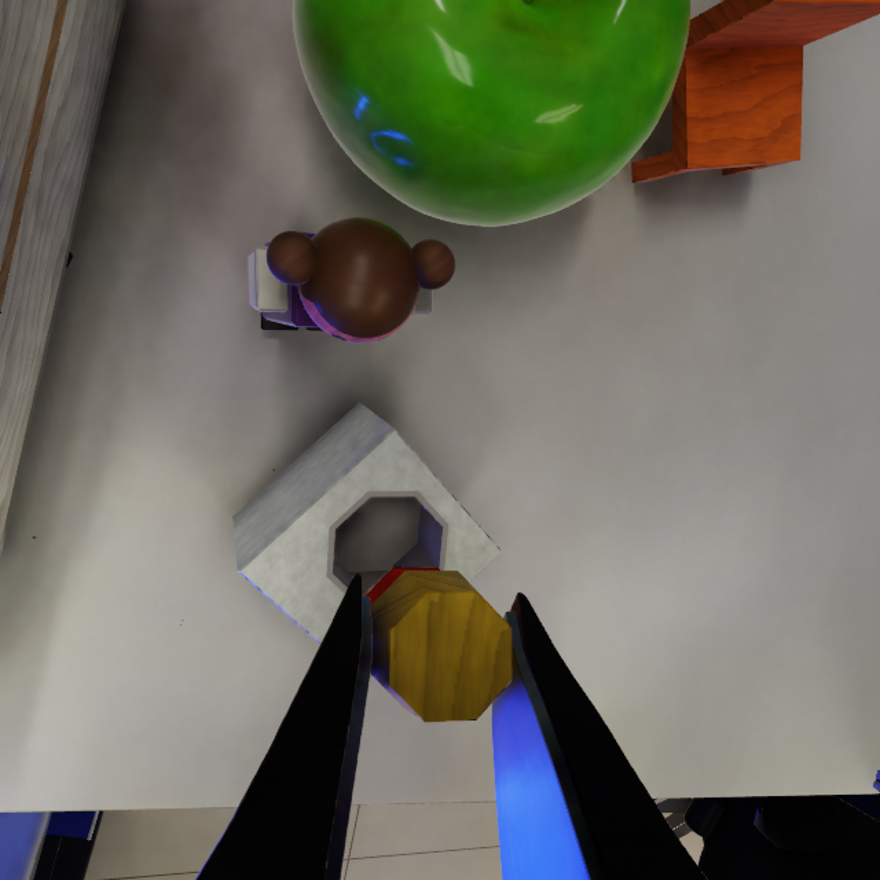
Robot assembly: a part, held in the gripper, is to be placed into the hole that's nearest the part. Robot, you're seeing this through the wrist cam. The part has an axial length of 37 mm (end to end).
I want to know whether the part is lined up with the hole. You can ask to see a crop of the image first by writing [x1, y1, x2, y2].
[230, 370, 680, 820]
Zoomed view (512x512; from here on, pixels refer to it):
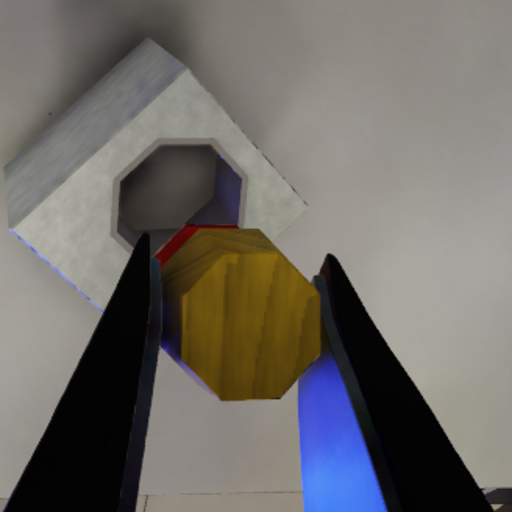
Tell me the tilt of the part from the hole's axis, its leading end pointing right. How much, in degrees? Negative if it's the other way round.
6
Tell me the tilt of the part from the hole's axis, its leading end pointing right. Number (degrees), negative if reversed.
6
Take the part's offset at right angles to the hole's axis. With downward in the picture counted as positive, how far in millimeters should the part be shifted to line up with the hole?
-1.7 mm
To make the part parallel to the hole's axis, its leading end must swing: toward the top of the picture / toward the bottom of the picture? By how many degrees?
Up, 20 degrees
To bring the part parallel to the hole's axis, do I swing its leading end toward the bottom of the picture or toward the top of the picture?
Up
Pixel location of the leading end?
[207, 285]
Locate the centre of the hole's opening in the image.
[180, 205]
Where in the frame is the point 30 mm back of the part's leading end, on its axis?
[241, 316]
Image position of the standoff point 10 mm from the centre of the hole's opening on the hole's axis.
[192, 222]
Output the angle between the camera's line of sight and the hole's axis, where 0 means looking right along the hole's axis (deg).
26 degrees
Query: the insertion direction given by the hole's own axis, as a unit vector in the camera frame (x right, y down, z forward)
[-0.32, -0.21, 0.93]
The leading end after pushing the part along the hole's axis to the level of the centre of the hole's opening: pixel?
[164, 214]
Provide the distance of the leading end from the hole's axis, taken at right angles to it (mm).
4.1 mm
